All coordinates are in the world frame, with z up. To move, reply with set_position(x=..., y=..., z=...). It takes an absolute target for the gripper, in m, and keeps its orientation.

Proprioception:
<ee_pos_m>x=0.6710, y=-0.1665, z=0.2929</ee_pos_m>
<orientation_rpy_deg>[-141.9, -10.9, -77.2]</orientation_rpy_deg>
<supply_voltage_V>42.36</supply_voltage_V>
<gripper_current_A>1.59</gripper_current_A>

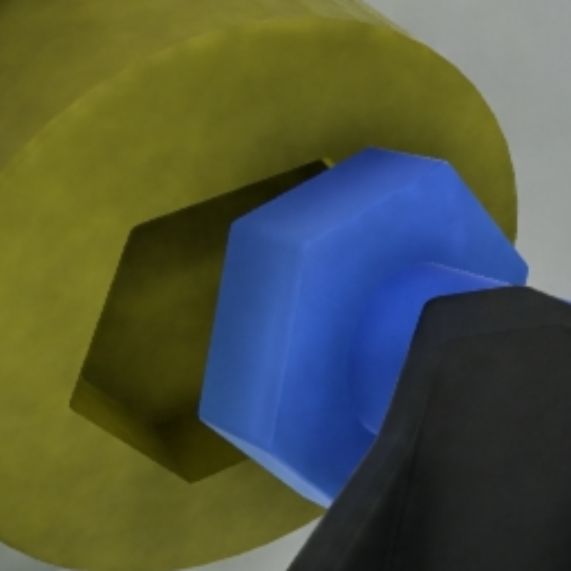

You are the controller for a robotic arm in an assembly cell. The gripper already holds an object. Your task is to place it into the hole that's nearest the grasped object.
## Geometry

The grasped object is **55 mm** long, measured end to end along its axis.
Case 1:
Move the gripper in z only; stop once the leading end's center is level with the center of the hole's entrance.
set_position(x=0.6710, y=-0.1665, z=0.2847)
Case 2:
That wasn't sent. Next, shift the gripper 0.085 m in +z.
set_position(x=0.6710, y=-0.1665, z=0.3779)
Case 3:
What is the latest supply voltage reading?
42.36 V
